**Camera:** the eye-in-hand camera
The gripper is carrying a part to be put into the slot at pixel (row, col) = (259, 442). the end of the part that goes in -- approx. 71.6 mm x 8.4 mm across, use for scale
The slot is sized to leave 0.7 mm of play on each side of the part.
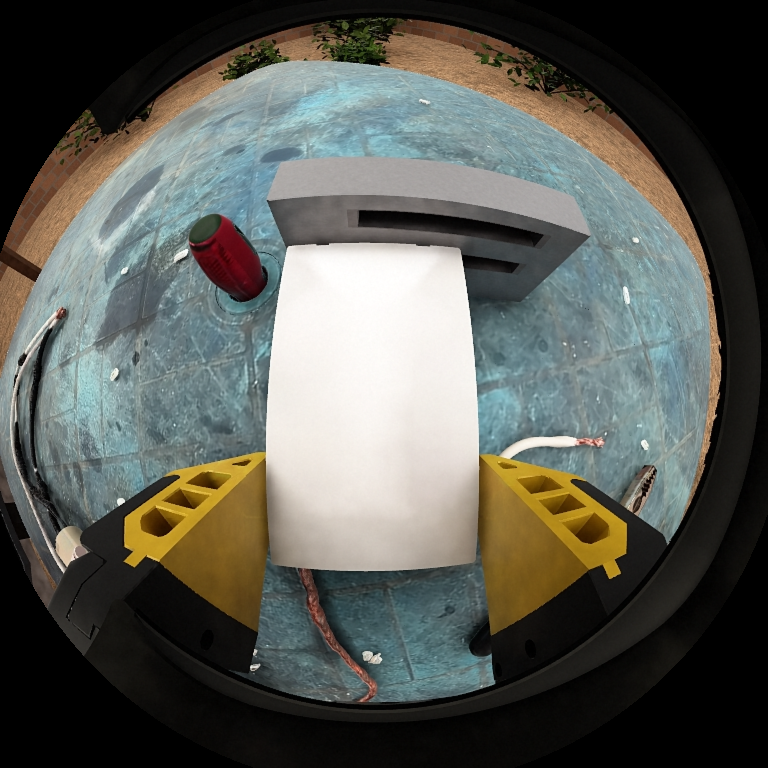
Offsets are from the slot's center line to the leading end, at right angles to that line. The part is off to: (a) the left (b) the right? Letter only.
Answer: a
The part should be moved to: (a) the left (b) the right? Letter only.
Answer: b
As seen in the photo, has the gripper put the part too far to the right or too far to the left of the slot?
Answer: It has put it too far to the left.
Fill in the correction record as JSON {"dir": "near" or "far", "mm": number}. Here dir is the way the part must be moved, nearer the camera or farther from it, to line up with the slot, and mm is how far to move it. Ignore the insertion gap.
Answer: {"dir": "far", "mm": 10.2}
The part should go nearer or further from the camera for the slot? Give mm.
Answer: Further, 10.2 mm.
